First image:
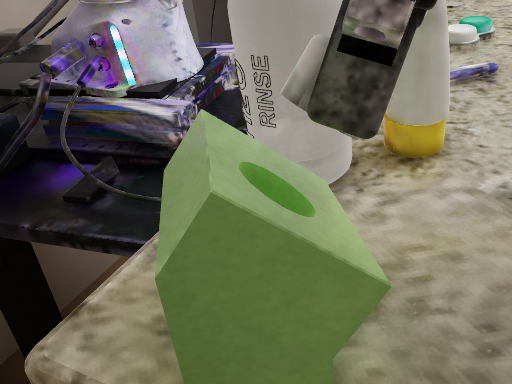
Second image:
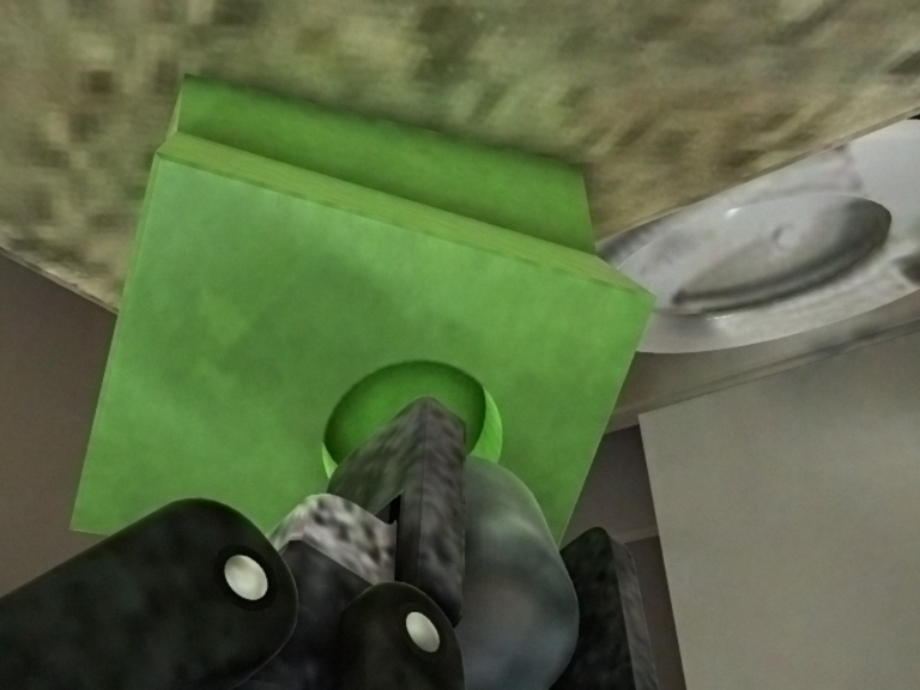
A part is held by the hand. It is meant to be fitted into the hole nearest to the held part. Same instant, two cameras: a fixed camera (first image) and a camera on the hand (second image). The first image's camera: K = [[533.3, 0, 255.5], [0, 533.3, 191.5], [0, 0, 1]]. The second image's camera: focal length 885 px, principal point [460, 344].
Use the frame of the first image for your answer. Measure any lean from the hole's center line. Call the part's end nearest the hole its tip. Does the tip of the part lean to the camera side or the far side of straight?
It leans to the camera side, by 2.2°.
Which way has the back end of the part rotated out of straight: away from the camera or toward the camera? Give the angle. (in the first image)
Away from the camera, 2.2°
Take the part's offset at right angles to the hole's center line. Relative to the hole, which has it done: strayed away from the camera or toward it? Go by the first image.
toward
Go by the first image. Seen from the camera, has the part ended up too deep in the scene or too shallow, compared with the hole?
Too shallow
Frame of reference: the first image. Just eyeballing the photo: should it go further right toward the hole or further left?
It should go further right.
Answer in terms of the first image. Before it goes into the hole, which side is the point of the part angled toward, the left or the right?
It's angled toward the right.
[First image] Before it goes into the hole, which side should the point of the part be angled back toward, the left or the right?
It should be angled back toward the left.
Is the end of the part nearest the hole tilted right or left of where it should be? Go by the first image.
right
